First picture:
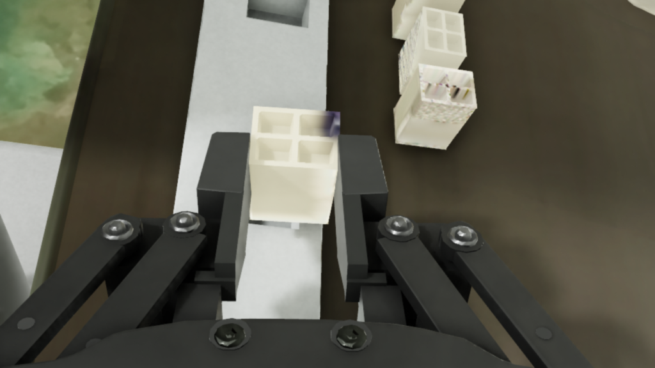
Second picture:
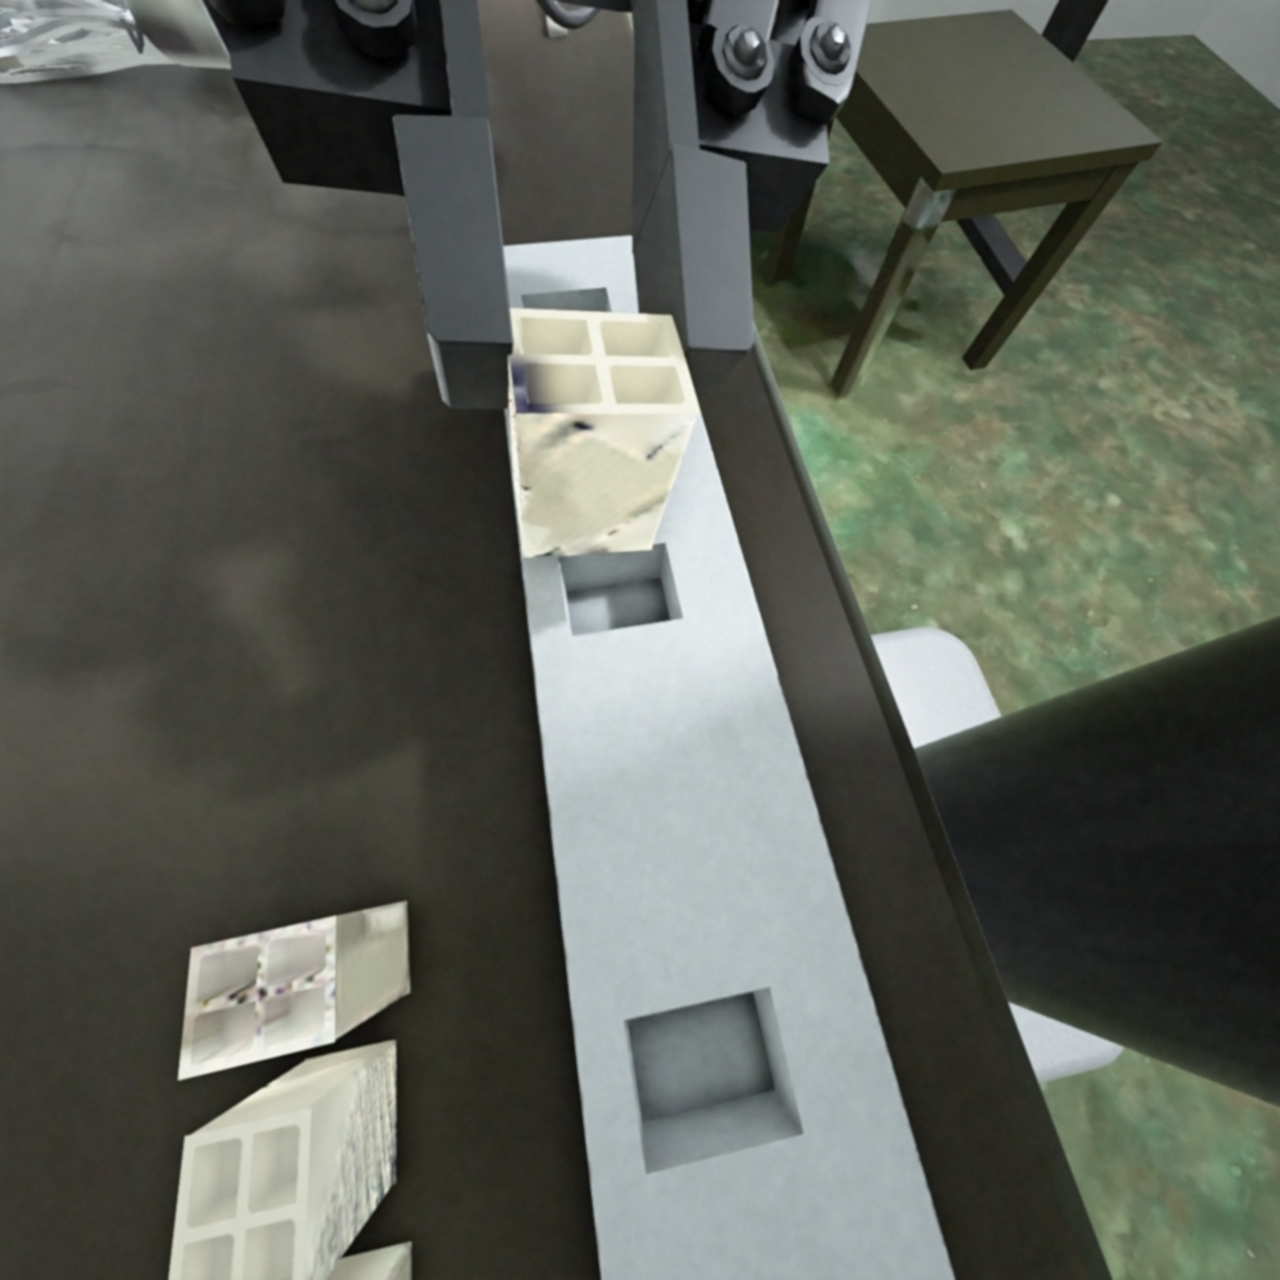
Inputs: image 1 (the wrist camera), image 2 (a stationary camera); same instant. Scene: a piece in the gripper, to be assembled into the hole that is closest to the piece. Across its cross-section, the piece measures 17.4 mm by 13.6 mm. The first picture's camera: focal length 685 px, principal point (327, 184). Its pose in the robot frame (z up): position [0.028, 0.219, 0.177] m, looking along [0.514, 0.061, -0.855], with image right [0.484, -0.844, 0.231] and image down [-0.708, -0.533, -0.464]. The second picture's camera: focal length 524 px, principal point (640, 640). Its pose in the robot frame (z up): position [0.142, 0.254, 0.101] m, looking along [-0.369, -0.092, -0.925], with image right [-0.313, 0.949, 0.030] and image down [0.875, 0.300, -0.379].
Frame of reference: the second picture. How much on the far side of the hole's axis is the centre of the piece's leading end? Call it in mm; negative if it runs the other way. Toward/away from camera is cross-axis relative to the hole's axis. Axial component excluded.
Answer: 4.9

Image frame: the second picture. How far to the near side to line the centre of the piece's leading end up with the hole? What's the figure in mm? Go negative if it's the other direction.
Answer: 4.9

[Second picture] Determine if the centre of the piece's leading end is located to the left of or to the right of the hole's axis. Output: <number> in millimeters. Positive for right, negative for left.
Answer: -4.7

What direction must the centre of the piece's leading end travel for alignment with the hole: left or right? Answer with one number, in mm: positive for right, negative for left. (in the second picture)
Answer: 4.7

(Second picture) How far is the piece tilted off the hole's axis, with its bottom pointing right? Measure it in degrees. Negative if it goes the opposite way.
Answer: -8

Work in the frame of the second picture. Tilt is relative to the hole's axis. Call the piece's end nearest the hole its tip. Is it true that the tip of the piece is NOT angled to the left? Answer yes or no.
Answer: no

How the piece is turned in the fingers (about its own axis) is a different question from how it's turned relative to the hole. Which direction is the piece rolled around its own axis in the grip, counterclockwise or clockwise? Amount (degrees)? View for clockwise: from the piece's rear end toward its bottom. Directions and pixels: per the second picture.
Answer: clockwise, 1 degree
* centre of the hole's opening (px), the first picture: (264, 199)
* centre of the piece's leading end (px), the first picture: (290, 195)
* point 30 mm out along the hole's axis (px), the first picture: (286, 135)
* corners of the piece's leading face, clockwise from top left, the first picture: (254, 166), (329, 171), (328, 224), (249, 219)
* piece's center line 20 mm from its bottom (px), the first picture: (294, 148)
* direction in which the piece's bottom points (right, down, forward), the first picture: [-0.09, 0.49, 0.87]
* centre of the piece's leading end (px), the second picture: (582, 511)
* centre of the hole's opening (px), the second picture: (619, 587)
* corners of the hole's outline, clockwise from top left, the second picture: (558, 557), (665, 542), (683, 618), (569, 636)
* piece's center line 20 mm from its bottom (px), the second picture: (596, 393)
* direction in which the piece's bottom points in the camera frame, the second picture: [-0.17, 0.39, 0.91]
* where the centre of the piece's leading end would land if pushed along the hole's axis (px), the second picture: (588, 562)
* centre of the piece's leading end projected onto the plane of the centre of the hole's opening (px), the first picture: (280, 220)
